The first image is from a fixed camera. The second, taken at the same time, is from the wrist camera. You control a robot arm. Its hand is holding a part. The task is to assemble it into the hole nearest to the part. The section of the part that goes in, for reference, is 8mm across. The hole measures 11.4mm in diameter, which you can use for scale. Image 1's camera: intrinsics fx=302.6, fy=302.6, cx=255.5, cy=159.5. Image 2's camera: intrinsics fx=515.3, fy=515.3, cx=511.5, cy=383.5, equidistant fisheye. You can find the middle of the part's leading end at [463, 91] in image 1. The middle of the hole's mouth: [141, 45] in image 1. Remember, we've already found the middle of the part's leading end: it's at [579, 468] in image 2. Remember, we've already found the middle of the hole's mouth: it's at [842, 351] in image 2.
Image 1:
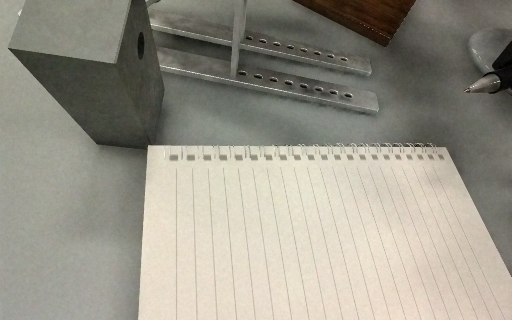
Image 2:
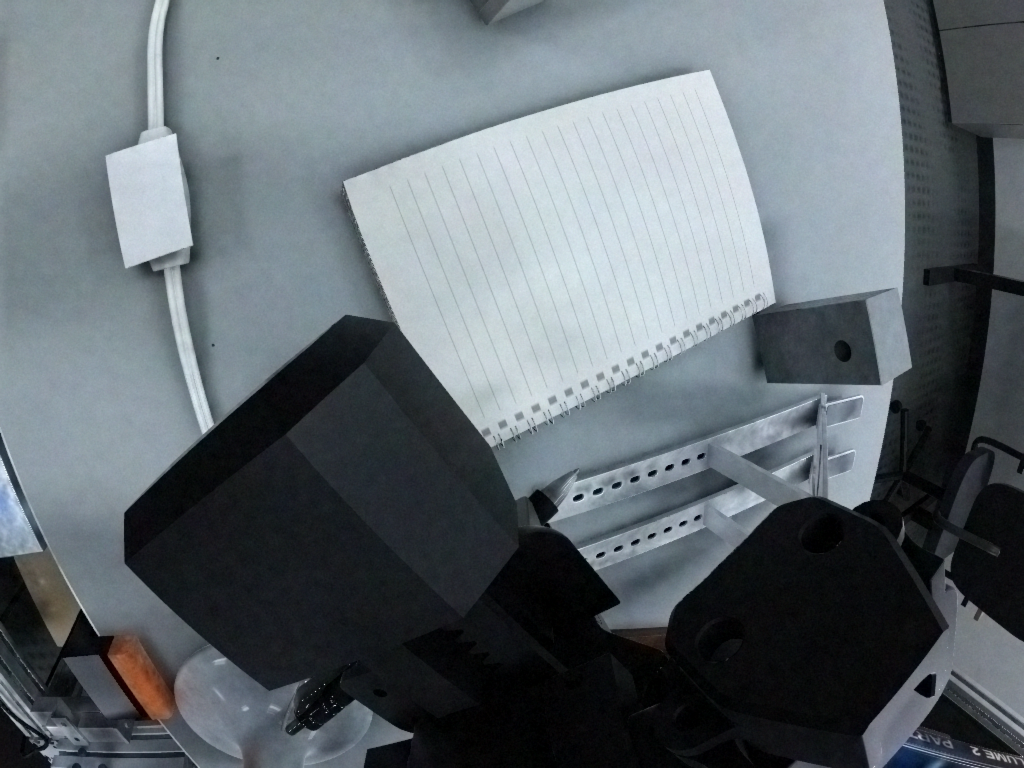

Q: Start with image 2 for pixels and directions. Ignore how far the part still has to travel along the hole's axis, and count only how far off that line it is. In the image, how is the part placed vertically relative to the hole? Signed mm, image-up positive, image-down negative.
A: -2.5 mm

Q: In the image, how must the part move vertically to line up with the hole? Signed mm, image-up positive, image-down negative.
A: +2.5 mm
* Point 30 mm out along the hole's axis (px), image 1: [212, 57]
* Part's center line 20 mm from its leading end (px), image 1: [496, 81]
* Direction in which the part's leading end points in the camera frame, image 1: [-0.94, 0.30, -0.16]
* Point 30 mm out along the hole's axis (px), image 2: [806, 367]
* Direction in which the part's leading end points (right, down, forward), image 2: [0.71, -0.64, 0.28]
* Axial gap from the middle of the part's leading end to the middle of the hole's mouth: 154.0 mm
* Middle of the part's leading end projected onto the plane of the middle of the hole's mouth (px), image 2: [844, 355]
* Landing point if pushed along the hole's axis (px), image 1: [141, 40]

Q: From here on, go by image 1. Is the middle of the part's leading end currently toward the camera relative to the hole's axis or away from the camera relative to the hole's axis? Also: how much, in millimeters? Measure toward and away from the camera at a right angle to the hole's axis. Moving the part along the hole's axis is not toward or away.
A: Away, 1.0 mm
